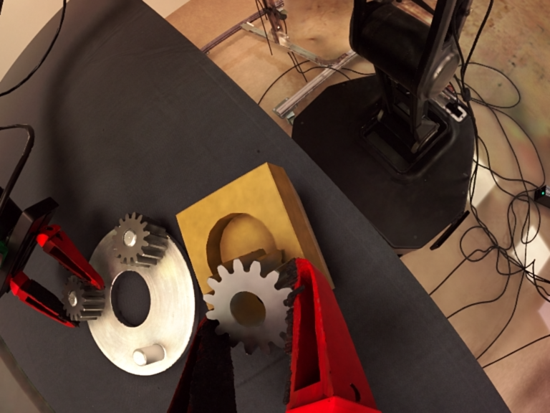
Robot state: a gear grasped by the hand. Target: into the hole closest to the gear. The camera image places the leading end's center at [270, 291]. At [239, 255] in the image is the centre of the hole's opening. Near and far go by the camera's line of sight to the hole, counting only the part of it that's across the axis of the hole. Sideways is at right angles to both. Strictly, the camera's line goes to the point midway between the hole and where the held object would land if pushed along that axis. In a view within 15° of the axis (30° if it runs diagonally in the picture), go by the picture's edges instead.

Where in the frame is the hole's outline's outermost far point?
[209, 268]

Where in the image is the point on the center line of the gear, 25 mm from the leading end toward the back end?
[247, 309]

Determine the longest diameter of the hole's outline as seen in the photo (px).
84 px

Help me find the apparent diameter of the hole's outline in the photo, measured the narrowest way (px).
70 px

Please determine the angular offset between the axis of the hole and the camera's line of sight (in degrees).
33 degrees

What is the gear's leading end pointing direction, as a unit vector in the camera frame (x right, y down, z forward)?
[0.34, -0.01, 0.94]

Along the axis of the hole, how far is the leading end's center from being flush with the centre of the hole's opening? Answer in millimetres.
5 mm

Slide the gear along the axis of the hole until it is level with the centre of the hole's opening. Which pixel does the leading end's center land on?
[274, 289]

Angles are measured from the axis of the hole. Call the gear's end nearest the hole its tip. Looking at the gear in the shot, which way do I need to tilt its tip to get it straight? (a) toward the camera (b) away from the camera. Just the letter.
a

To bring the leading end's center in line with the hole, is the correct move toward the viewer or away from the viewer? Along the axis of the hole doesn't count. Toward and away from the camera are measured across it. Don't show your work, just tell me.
away

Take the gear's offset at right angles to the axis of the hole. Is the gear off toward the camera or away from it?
toward

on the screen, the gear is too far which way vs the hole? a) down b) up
a

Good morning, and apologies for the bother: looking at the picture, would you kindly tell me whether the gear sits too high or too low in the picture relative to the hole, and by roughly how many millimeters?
Too low, by 23 mm

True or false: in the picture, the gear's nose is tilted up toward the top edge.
True

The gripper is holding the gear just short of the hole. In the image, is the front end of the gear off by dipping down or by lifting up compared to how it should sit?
up

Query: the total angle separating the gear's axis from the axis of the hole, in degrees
5 degrees
